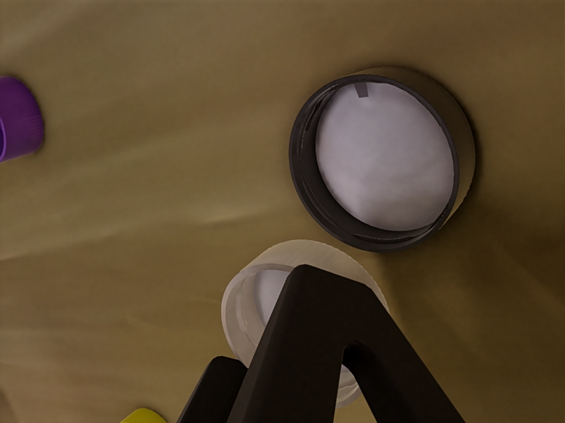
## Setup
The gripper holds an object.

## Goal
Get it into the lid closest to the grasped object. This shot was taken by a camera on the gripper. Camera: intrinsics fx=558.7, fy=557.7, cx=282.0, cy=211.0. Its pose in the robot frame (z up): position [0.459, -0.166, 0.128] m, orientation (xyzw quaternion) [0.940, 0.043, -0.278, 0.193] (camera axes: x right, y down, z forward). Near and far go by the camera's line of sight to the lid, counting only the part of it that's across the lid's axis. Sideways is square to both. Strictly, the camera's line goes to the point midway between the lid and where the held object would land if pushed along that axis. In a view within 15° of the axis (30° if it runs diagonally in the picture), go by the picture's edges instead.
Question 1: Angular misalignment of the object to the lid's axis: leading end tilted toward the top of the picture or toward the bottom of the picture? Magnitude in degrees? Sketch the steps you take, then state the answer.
Leading end at (317, 308)
10 mm back along its center line: (293, 337)
If it were straight, that would be at (290, 334)
The difference has a component of 3.8 px toward the bottom of the picture
At about 5.67 px/mm, that's 3.8 / 5.67 = 0.7 mm
Its tail end leans asin(0.7 / 10) = 4° that way, so its leading end points toward the top of the picture
Answer: Up, 4 deg
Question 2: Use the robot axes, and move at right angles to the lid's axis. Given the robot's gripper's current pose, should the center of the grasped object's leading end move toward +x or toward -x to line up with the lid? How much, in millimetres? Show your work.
Move toward the bottom of the picture ≈ -16.6 mm, along [0.72, -0.69, 0.00]
Move away from the viewer ≈ -8.2 mm, along [-0.69, -0.72, 0.00]
x: -16.6 × 0.72 + -8.2 × -0.69 = -6.3 mm
Answer: -x, 6.3 mm
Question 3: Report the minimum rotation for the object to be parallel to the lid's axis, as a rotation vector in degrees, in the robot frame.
[-2, -4, 0]
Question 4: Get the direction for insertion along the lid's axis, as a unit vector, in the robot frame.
[0.00, 0.00, -1.00]
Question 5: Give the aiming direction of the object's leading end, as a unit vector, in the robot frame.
[-0.06, 0.03, -1.00]
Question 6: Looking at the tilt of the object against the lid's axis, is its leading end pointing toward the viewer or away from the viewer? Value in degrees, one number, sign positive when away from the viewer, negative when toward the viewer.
1
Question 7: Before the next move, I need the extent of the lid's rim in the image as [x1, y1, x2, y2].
[291, 79, 454, 248]
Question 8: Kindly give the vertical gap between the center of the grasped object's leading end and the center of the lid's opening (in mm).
34.2 mm
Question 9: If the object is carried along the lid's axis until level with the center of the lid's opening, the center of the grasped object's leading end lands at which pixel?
(387, 241)
